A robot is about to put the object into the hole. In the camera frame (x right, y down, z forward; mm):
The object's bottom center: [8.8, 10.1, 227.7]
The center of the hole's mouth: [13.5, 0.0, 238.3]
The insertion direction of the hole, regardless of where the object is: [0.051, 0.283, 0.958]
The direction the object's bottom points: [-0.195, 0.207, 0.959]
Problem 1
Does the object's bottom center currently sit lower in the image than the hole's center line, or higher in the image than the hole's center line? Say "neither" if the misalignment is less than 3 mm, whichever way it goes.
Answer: lower

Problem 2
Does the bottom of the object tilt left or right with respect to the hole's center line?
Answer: left

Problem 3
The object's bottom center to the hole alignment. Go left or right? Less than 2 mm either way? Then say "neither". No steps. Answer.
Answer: right

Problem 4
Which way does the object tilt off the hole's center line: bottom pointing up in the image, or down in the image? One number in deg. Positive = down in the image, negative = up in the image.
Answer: -4.2
